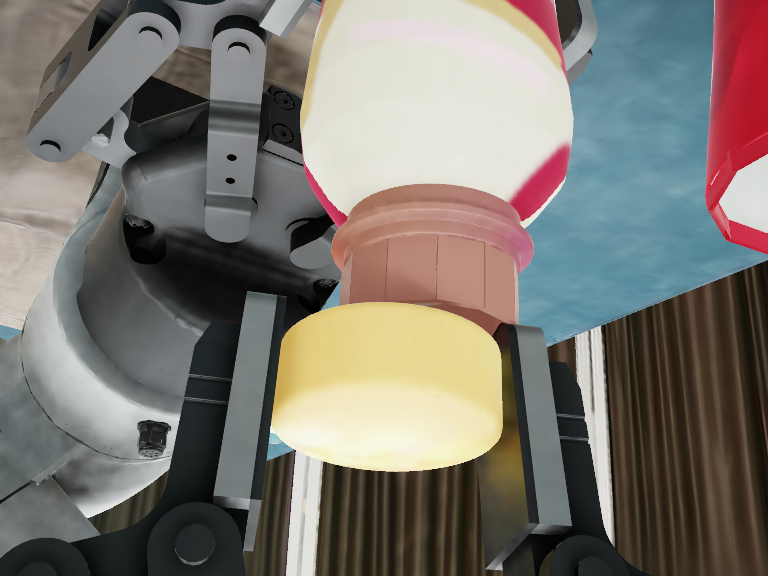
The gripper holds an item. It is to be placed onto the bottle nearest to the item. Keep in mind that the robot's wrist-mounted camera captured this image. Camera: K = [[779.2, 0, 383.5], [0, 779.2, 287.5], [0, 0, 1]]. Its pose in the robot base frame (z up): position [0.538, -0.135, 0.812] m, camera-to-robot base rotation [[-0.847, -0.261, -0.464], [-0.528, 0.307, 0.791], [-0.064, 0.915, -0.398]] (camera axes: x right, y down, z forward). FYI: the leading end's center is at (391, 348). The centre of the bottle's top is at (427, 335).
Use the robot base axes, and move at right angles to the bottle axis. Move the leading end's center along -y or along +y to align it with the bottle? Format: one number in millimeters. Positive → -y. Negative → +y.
-0.6
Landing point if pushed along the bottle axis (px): (393, 324)

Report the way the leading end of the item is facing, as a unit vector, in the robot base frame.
[-0.05, 0.12, -0.99]
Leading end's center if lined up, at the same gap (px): (426, 359)

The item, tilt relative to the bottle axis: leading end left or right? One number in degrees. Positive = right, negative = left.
-1

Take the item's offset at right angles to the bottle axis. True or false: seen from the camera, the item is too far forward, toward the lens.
True

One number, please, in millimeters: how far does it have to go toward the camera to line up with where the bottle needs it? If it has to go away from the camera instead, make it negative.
-4.8 mm
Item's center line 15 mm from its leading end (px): (388, 429)
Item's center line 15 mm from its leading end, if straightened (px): (386, 432)

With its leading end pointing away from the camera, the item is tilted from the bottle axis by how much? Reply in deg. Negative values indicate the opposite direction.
+7

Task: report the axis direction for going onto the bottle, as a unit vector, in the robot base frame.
[0.00, 0.00, -1.00]
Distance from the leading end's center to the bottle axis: 7.9 mm
